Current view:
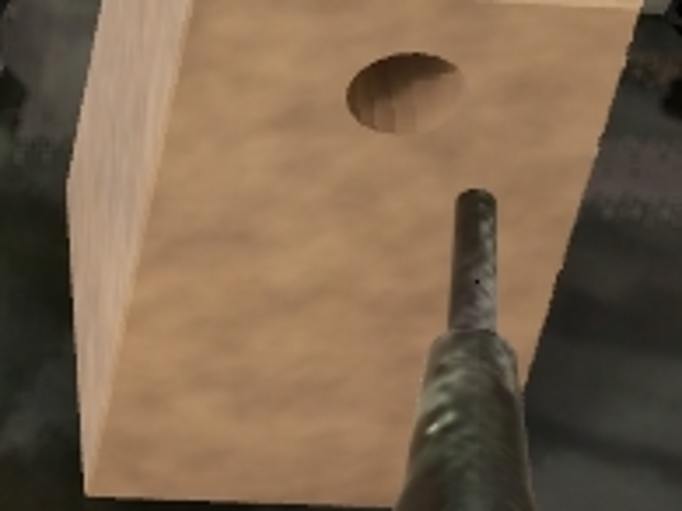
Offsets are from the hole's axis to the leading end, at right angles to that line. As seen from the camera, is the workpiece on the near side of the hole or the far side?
far

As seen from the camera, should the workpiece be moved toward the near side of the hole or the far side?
near

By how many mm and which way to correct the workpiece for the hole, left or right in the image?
5.6 mm left

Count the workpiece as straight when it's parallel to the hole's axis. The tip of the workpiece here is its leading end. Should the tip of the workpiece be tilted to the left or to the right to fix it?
The tip should be tilted to the left.

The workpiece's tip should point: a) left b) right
a

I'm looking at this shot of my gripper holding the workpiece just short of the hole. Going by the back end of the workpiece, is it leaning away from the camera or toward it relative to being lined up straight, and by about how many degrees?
Toward the camera, 8°
